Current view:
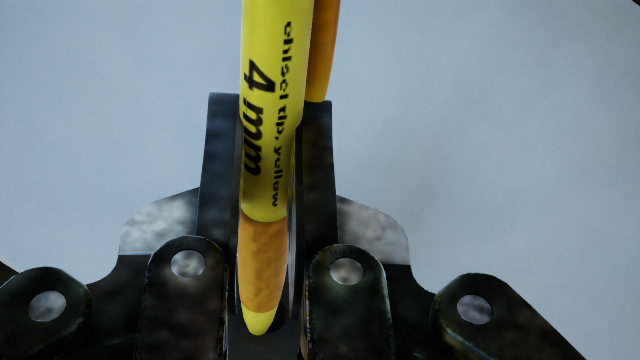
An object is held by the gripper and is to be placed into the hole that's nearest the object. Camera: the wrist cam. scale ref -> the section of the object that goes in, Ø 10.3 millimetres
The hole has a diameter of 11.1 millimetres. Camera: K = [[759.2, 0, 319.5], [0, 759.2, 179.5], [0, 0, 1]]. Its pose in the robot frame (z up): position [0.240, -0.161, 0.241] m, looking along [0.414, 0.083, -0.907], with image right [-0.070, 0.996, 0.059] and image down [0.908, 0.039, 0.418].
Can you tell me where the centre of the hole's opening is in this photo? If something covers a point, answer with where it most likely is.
[266, 314]
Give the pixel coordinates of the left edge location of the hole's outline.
[245, 313]
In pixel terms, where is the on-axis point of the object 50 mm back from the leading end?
[265, 202]
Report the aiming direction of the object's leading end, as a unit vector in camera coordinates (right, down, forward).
[-0.09, 0.67, 0.74]
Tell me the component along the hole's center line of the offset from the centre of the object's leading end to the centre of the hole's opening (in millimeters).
0.7 mm
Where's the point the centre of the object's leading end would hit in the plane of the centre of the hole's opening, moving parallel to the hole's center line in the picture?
[257, 328]
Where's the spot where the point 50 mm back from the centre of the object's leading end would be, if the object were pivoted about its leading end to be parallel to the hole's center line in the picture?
[264, 204]
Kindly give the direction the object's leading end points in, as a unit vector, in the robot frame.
[0.92, 0.00, -0.40]
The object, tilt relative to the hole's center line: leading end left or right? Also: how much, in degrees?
left, 0.2°
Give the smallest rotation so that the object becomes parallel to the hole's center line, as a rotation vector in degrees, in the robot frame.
[0, 1, 0]
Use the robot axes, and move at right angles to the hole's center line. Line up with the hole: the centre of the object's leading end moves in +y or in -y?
+y
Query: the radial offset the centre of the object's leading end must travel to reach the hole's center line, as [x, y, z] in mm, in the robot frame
[-1.8, 2.1, -4.1]
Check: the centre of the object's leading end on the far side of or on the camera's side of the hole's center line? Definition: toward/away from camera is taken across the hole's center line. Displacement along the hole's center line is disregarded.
camera's side
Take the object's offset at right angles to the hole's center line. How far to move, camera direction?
4.5 mm away from the camera.
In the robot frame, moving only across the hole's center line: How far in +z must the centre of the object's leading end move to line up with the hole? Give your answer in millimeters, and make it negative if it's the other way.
-4.1
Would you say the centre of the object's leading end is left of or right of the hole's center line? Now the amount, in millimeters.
left, 2.0 mm
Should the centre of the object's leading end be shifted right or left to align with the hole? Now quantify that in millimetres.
right, 2.0 mm
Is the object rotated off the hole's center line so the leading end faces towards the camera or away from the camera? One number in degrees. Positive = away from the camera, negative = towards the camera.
-0.5
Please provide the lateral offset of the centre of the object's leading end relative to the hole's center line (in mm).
4.9 mm
